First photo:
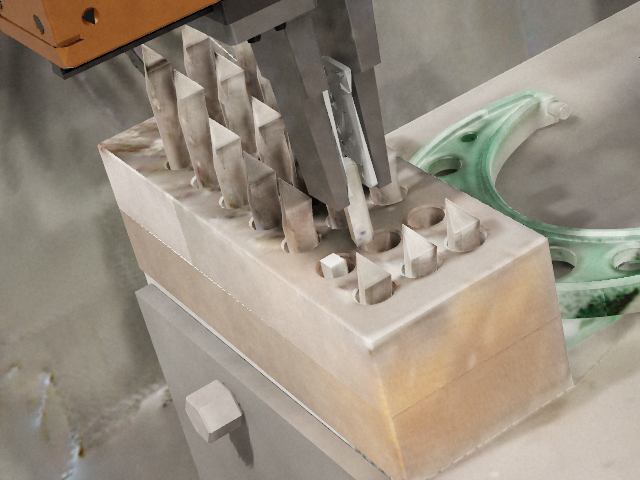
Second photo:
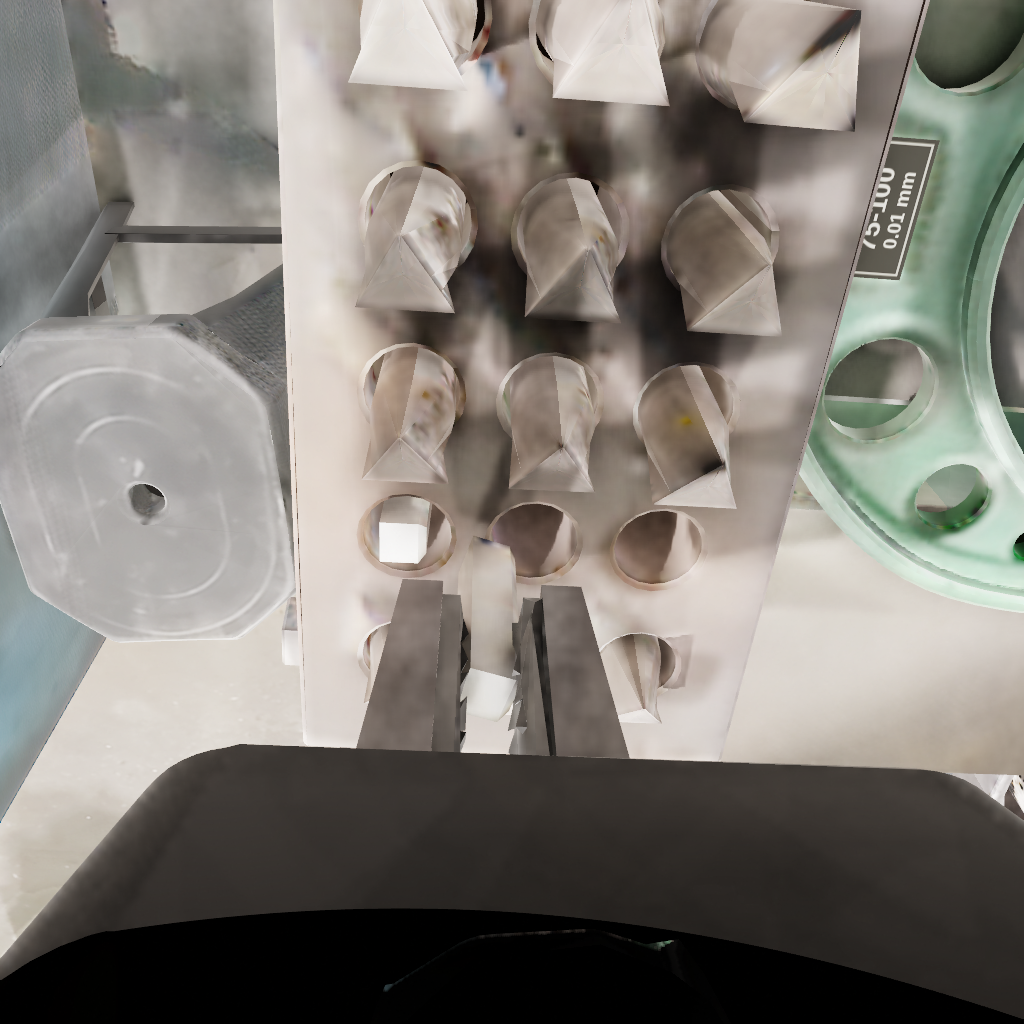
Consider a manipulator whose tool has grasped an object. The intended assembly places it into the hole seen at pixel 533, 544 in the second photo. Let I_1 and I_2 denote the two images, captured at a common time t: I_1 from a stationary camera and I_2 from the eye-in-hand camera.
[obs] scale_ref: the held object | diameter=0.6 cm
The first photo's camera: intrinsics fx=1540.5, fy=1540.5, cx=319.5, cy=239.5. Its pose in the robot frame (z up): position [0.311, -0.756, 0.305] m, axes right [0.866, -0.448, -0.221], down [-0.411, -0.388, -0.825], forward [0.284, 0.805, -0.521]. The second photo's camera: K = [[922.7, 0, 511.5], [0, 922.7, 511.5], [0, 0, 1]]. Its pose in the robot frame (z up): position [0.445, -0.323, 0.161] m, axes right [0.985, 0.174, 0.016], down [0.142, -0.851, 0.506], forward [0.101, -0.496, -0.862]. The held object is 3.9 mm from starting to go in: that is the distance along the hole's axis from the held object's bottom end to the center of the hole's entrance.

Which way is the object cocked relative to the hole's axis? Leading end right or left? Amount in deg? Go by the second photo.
left, 1°
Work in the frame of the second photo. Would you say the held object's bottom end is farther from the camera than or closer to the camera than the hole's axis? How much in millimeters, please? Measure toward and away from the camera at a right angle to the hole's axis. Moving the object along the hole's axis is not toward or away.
0 mm
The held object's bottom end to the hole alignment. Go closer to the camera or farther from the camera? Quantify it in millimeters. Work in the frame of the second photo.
0 mm
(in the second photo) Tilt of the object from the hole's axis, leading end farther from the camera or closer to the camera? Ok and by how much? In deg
farther, 1°
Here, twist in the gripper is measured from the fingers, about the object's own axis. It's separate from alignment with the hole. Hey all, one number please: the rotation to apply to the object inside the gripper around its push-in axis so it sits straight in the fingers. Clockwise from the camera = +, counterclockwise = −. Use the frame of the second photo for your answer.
-16°
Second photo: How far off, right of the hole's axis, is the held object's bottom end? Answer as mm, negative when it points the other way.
-6
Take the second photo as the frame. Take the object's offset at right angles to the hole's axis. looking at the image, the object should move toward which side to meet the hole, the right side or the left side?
the right side
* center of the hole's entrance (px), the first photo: (381, 240)
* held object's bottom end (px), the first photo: (363, 239)
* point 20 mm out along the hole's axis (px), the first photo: (368, 184)
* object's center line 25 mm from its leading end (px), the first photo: (345, 167)
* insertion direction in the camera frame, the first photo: [0.22, 0.82, 0.52]
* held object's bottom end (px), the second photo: (487, 560)
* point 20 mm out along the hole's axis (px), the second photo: (539, 637)
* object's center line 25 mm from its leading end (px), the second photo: (488, 686)
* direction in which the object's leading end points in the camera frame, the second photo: [-0.02, -0.49, 0.87]
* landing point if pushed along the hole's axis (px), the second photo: (488, 544)
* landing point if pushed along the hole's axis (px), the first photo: (366, 249)
